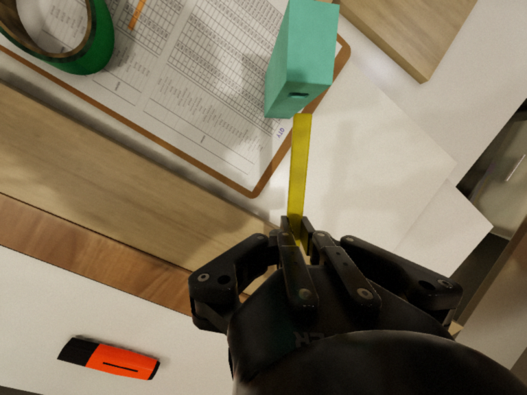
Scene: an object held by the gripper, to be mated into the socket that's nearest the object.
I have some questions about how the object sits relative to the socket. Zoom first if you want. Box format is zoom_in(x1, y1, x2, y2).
zoom_in(240, 70, 350, 180)
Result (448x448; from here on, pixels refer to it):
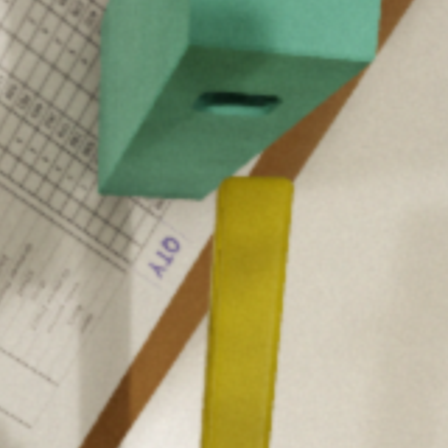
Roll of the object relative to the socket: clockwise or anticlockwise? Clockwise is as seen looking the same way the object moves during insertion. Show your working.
Across its leading end, its midline runs from (219, 178) to (291, 179)
Matched to the socket, that would run from (221, 176) to (289, 181)
So it's rolled about 10° anticlockwise
So: Anticlockwise
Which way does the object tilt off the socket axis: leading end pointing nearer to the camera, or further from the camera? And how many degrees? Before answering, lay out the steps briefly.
If it were straight, the object would be seen about 76° from end-on
It's seen about 79° from end-on
Its tail end leans 79 - 76 = 3° further from the camera, so its leading end points nearer to the camera
So: 3° nearer
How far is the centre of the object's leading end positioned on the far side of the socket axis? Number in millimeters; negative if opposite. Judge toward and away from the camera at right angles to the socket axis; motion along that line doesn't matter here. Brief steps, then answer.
Leading end at (255, 178), socket at (236, 104)
Gap along the axis ≈ 13.4 mm
Pushed straight in, it lands at (260, 106)
Its miss has a component of 3.4 px further from the camera
Scale that way ≈ 1.92 px/mm
Offset = 3.4 / 1.92 = 1.8 mm
So: 1.8
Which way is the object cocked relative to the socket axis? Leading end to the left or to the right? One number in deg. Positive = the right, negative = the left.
1
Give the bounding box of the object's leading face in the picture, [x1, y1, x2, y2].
[218, 173, 293, 183]
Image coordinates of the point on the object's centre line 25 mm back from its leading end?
(245, 307)
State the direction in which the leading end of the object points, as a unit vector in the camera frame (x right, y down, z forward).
[0.02, -0.96, -0.27]
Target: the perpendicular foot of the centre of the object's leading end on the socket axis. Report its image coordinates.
(232, 177)
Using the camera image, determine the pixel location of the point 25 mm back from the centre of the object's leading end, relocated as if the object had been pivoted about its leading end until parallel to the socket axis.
(247, 306)
